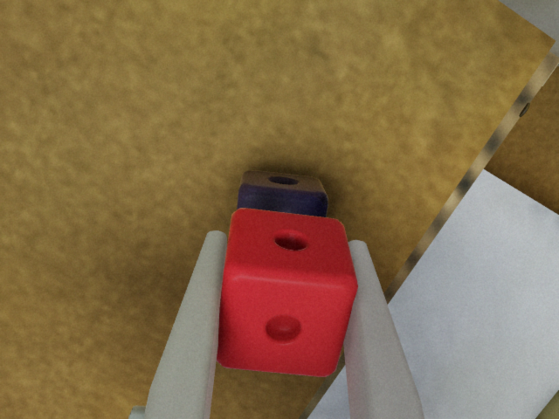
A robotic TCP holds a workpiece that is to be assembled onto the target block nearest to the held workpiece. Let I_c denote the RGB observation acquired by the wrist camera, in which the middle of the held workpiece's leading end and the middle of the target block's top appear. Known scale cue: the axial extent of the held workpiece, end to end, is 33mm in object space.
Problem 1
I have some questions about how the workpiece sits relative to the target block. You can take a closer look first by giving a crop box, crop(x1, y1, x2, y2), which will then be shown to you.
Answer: crop(180, 130, 450, 400)
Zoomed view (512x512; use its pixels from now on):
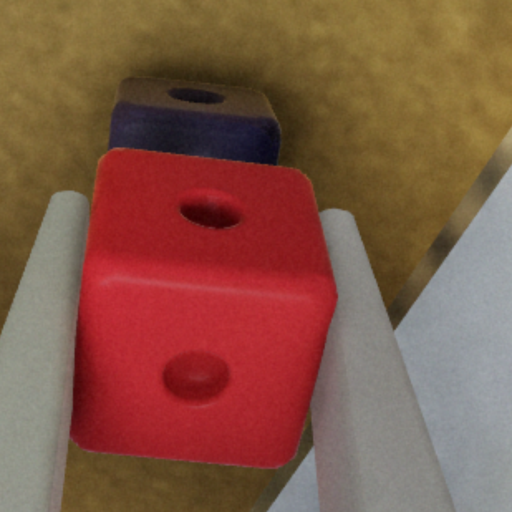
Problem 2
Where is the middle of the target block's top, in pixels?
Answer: (188, 198)
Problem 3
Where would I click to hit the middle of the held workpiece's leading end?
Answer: (192, 239)
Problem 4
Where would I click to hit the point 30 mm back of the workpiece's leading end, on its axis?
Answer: (195, 363)
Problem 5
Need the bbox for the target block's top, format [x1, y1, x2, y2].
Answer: [98, 109, 281, 282]
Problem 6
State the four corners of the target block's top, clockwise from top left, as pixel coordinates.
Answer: (114, 109), (281, 127), (258, 282), (98, 266)
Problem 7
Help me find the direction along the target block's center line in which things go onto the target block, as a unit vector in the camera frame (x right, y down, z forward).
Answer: [-0.02, -0.28, 0.96]
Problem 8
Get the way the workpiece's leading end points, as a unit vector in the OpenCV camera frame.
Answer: [-0.01, -0.48, 0.88]
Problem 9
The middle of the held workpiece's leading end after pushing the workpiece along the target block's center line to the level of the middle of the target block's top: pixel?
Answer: (187, 174)
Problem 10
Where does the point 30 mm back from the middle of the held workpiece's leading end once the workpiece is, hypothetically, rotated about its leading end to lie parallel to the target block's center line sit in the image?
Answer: (198, 321)
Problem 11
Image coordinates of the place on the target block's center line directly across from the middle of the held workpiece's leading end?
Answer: (193, 268)
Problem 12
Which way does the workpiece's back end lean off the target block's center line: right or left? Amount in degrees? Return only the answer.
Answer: left, 1°
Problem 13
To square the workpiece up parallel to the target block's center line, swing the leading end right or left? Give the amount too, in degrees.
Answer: left, 1°
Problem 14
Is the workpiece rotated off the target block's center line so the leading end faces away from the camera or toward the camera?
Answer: toward
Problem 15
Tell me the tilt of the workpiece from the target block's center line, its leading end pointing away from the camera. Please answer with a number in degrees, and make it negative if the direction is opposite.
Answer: -12
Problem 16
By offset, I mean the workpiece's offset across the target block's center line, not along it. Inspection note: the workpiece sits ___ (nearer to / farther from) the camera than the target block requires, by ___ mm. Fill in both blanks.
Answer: Nearer to, 5.0 mm
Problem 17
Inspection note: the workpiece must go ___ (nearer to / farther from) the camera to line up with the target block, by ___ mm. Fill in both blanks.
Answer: Farther from, 5.0 mm
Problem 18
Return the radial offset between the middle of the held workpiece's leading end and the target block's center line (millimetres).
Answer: 5.0 mm
